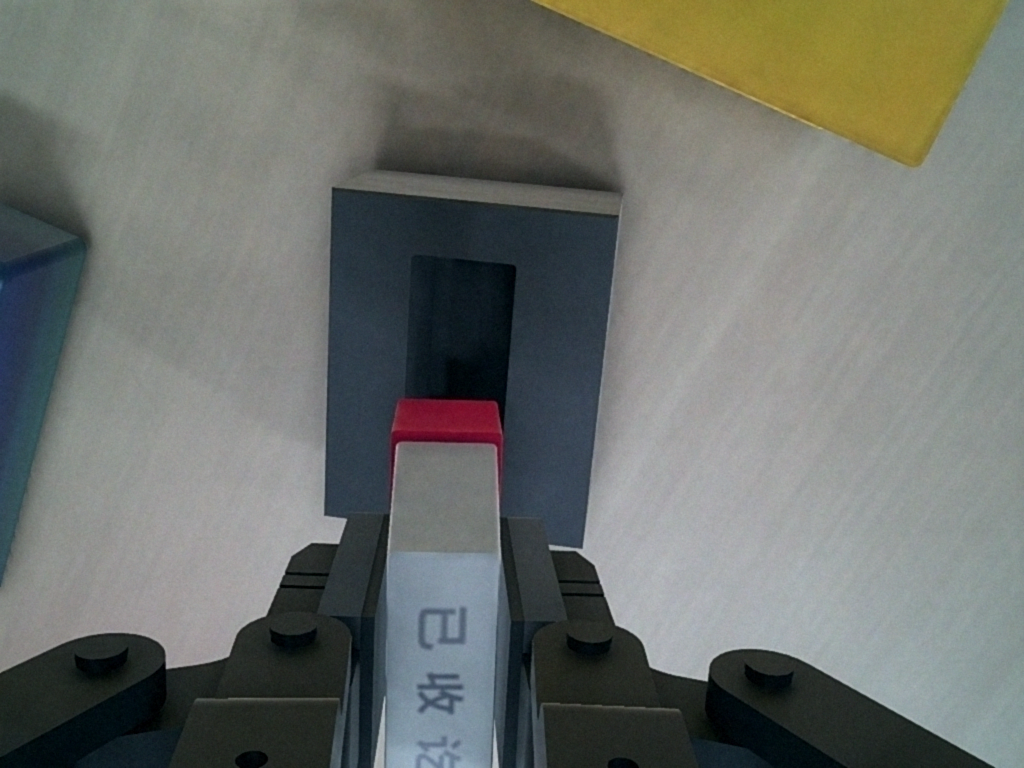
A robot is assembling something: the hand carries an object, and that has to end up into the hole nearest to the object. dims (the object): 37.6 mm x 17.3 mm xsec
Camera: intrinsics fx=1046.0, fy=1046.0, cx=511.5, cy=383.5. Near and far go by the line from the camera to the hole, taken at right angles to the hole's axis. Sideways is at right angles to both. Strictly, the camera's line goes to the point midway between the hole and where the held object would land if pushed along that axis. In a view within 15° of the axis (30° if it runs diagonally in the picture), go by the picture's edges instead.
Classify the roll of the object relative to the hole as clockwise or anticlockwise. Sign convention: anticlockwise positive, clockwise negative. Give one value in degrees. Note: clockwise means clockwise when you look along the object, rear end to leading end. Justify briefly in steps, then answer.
Across its leading end, its midline runs from x=396, y=500 to x=493, y=502
Matched to the hole, that would run from x=396, y=498 to x=493, y=504
So it's rolled about 2° anticlockwise
Final answer: 2
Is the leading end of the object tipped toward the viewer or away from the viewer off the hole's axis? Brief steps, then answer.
Leading end at x=445, y=501
50 mm back along its center line: x=442, y=630
If it were straight, that would be at x=375, y=654
The difference has a component of 48.0 px toward the viewer
At about 6.49 px/mm, that's 48.0 / 6.49 = 7.4 mm
Its rear end leans asin(7.4 / 50) = 9° that way, so its leading end points away from the viewer
Final answer: Away
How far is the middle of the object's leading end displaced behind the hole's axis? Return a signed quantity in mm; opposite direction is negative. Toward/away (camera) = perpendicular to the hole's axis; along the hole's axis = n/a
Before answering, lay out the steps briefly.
Leading end at x=445, y=501, hole at x=457, y=363
Gap along the axis ≈ 16.7 mm
Pushed straight in, it lands at x=461, y=466
Its miss has a component of 88.8 px away from the viewer
Scale that way ≈ 4.88 px/mm
Offset = 88.8 / 4.88 = 18.2 mm
Final answer: 18.2
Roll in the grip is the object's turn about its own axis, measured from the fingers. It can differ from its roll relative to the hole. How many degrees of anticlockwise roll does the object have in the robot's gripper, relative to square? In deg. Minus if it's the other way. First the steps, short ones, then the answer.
Across its leading end, its midline runs from x=396, y=500 to x=493, y=502
Square in the fingers, that would run from x=396, y=499 to x=493, y=502
So it's rolled about 1° anticlockwise
Final answer: 1
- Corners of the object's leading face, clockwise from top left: x=397, y=397, x=497, y=400, x=490, y=599, x=394, y=598
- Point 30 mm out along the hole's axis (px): x=424, y=416
